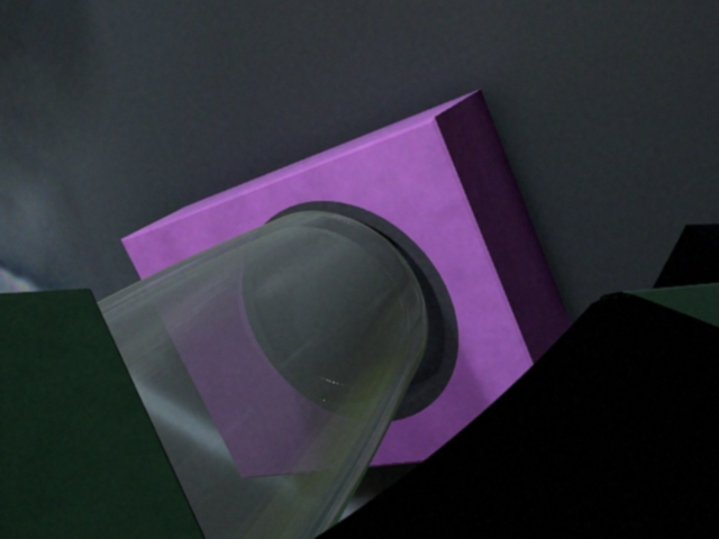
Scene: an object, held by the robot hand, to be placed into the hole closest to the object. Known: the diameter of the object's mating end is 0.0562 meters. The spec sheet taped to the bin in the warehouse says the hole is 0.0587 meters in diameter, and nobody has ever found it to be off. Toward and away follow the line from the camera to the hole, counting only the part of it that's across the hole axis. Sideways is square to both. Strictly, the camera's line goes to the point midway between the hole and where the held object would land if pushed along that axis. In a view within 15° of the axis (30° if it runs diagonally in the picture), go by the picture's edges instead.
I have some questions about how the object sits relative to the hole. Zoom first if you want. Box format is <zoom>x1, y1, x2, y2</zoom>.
<zoom>120, 60, 560, 500</zoom>
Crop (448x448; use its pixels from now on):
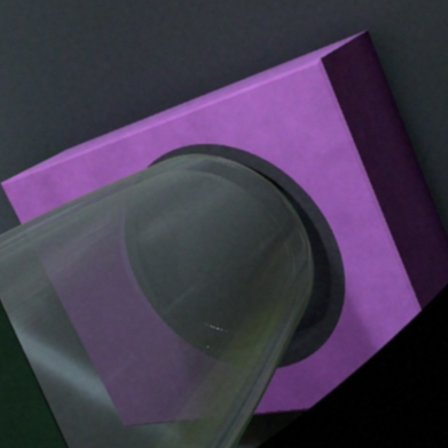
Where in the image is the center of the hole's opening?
(227, 262)
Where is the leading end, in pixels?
(220, 248)
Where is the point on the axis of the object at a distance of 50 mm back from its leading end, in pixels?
(111, 352)
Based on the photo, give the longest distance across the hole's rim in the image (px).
221 px
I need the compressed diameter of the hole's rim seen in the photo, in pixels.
169 px
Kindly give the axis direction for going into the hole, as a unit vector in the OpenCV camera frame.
[0.46, -0.39, 0.80]
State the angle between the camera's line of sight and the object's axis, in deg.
39°
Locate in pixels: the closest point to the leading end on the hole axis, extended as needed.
(221, 267)
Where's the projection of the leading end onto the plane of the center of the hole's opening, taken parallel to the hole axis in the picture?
(226, 243)
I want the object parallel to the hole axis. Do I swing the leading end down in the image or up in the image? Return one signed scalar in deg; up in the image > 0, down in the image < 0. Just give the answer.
-1
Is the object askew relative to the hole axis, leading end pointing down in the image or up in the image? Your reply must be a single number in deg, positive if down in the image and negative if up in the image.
-1
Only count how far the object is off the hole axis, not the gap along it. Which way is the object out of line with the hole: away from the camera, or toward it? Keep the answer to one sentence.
It is out of line toward the camera.
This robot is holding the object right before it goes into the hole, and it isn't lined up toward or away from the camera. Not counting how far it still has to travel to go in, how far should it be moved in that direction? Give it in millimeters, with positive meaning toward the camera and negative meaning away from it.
-4.2 mm
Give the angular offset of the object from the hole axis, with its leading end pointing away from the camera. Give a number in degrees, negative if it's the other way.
1
